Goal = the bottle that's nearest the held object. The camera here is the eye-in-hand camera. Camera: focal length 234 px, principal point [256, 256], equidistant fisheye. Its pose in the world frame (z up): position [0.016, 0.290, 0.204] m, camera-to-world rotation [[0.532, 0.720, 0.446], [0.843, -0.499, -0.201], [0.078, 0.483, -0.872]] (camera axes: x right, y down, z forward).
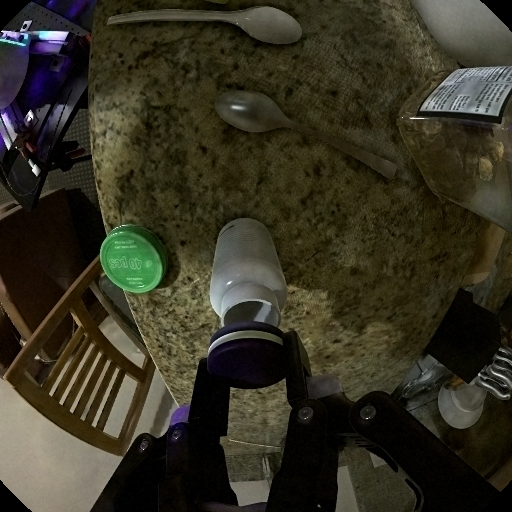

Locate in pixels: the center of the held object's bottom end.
[249, 347]
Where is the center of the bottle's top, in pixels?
[251, 321]
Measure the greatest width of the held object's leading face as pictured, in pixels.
80 px
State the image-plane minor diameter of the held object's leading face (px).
48 px
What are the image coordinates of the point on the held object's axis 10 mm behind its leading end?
[249, 363]
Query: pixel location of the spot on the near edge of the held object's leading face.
[246, 320]
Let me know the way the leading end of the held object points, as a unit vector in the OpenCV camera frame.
[-0.04, -0.49, 0.87]
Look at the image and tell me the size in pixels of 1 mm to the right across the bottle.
1.8
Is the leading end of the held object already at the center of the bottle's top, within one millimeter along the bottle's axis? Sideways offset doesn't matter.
no
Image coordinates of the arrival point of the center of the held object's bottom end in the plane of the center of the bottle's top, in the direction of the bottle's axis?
[247, 321]
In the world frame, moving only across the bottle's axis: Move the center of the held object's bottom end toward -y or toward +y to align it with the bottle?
+y
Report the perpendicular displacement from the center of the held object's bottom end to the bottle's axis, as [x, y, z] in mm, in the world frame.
[1.6, 1.6, 0.0]
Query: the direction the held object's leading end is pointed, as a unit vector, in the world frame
[0.01, 0.04, -1.00]
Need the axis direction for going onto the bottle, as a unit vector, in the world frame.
[0.00, 0.00, -1.00]
